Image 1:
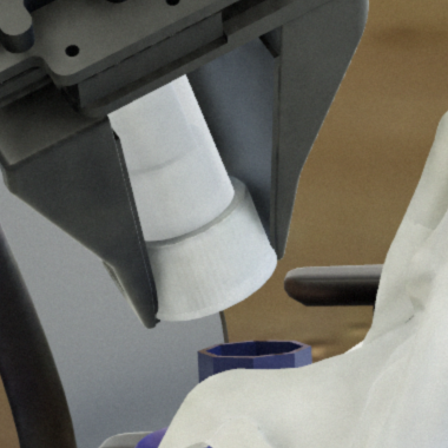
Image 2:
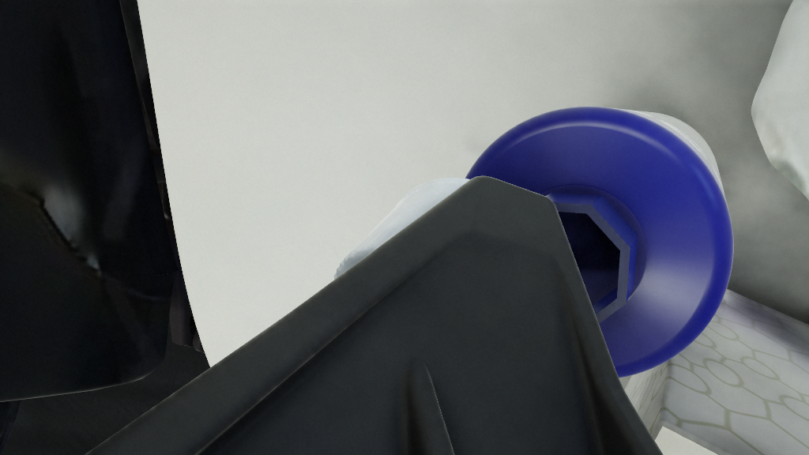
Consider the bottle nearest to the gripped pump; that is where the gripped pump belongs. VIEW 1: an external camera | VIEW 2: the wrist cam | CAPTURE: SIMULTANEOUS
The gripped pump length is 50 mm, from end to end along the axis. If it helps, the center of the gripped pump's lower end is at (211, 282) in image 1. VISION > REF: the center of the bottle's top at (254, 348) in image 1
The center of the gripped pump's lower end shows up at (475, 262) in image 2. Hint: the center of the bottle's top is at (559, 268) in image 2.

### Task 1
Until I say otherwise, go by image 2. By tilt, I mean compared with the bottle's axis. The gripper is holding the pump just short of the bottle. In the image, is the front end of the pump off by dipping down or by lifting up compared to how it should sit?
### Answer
up

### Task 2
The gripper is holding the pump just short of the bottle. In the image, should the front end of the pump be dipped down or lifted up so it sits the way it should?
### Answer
down

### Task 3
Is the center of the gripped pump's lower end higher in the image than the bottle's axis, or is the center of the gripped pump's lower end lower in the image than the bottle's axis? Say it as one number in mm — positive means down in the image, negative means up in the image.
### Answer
-3

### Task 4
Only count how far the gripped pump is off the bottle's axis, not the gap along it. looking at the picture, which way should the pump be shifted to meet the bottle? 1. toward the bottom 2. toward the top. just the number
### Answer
1

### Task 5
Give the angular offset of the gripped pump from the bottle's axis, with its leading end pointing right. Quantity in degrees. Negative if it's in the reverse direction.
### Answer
9

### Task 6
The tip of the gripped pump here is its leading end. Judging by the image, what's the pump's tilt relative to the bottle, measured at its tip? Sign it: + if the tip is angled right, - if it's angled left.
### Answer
9°

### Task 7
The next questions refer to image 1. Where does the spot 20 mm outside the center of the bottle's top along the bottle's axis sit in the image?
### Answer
(249, 247)

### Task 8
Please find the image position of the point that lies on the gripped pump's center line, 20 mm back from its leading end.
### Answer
(175, 196)

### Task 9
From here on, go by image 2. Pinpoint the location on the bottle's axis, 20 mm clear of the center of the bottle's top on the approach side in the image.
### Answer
(529, 299)

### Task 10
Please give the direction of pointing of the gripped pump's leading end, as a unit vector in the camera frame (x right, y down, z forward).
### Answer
[0.50, -0.52, 0.69]

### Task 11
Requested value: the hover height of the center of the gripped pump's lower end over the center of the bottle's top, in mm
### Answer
13

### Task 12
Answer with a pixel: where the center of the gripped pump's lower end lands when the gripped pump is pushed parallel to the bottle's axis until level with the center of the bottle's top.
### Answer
(499, 247)

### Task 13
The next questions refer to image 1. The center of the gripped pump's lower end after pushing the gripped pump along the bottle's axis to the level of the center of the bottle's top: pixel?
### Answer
(214, 345)
